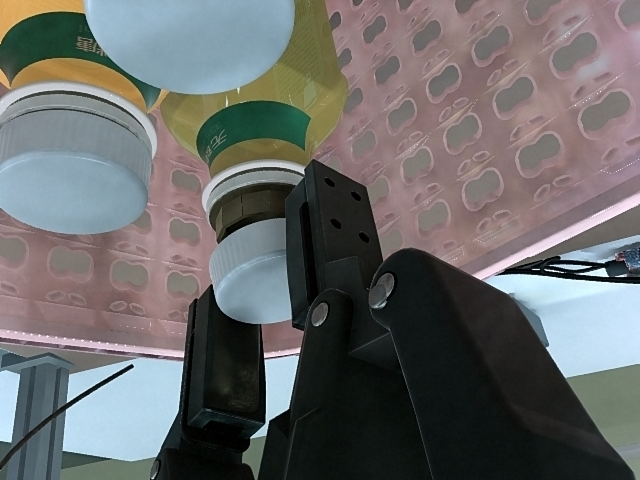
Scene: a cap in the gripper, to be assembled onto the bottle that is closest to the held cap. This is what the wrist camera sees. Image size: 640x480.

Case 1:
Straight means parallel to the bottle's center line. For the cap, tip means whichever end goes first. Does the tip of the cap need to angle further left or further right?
Further right
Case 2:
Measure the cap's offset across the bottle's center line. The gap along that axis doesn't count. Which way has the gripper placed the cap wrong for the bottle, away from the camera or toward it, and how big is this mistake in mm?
Toward the camera, 3 mm.
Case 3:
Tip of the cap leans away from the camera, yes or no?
Yes
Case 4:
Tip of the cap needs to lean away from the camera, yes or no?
No
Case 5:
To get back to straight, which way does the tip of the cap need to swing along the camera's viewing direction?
Toward the camera
